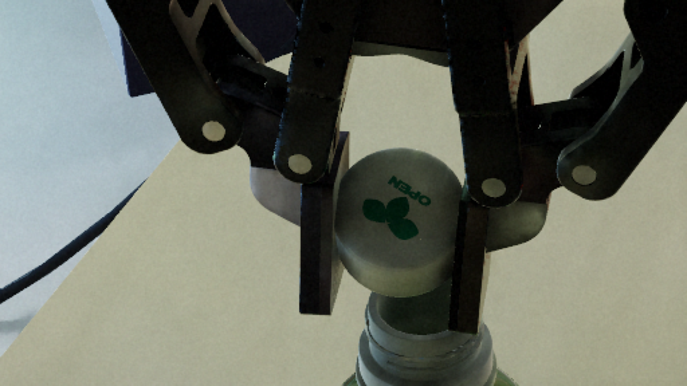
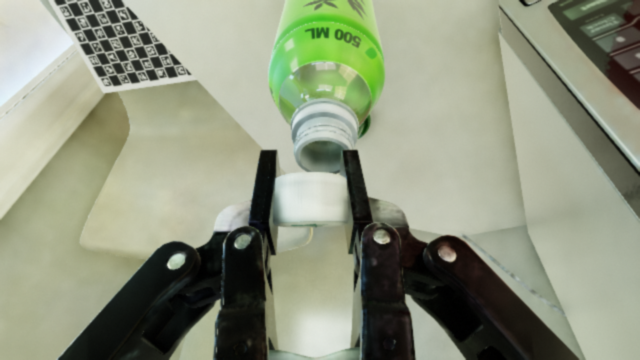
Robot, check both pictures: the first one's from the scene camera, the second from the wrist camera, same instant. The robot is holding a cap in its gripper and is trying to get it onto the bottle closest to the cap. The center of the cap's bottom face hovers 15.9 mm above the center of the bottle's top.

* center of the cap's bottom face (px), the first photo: x=402, y=237
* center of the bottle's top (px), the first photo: x=423, y=302
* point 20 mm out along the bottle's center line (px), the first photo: x=420, y=236
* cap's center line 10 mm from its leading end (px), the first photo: x=400, y=219
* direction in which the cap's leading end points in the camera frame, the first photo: [0.06, 0.40, 0.91]
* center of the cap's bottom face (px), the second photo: x=310, y=180
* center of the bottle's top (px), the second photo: x=323, y=158
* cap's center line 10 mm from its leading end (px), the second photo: x=310, y=206
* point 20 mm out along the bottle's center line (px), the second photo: x=322, y=195
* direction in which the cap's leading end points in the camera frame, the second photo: [-0.02, -0.97, 0.23]
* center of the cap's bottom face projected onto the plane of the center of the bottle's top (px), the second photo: x=312, y=151
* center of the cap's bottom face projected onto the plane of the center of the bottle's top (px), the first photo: x=405, y=289
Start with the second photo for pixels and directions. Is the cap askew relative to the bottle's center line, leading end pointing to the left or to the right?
left
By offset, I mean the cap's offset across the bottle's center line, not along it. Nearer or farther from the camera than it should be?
nearer
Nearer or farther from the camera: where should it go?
farther
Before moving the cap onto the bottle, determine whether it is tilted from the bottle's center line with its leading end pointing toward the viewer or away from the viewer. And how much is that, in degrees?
24.6 degrees toward
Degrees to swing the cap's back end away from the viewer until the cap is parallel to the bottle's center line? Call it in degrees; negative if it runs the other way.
-24.6
